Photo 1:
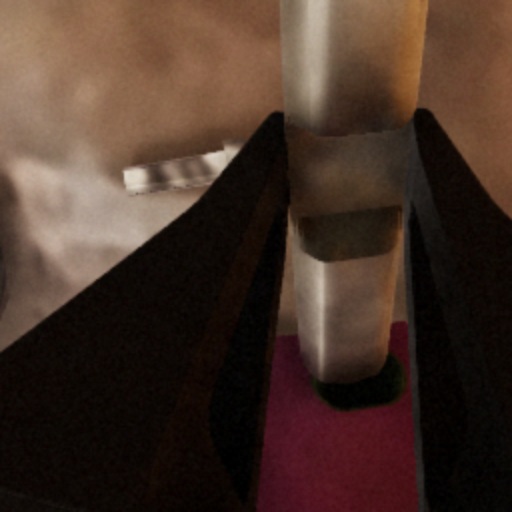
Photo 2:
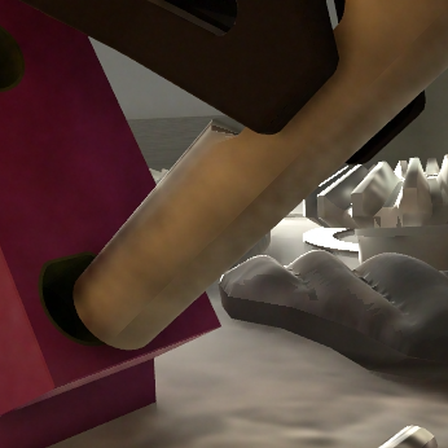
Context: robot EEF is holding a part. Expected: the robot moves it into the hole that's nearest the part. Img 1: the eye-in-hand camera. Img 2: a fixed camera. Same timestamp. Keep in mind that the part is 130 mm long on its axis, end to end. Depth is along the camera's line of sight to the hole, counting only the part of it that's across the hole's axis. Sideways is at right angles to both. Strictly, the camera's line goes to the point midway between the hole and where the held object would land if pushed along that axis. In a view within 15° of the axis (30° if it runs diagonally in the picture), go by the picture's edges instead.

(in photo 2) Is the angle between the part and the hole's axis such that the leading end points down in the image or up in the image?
Down

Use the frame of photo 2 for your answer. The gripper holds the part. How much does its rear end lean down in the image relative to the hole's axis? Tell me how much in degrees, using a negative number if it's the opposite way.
-11

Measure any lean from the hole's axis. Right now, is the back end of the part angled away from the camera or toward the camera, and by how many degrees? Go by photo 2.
Away from the camera, 5 degrees

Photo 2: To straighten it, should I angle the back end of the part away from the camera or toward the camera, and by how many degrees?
Toward the camera, 5 degrees

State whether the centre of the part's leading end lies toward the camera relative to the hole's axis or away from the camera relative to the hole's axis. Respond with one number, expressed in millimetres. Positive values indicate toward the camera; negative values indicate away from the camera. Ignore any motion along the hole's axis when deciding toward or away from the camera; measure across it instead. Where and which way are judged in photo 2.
-1.3

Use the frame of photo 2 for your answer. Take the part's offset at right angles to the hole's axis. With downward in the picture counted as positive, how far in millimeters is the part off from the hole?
+5.9 mm
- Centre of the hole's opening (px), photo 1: (358, 377)
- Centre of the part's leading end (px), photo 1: (343, 352)
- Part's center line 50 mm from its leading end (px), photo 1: (346, 221)
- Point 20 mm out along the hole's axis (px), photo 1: (361, 321)
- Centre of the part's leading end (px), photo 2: (111, 311)
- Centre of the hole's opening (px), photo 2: (84, 295)
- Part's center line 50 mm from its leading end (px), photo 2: (262, 153)
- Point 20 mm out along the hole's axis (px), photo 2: (138, 260)
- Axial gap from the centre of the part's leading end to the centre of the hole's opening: 3.5 mm
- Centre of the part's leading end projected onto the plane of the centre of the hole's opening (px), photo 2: (102, 316)
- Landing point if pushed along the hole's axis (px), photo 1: (343, 361)

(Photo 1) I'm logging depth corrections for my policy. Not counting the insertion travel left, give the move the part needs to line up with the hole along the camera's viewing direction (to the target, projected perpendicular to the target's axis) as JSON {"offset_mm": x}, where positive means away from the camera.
{"offset_mm": -4.8}

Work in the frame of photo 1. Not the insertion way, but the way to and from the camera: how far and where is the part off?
4.8 mm too far from the camera
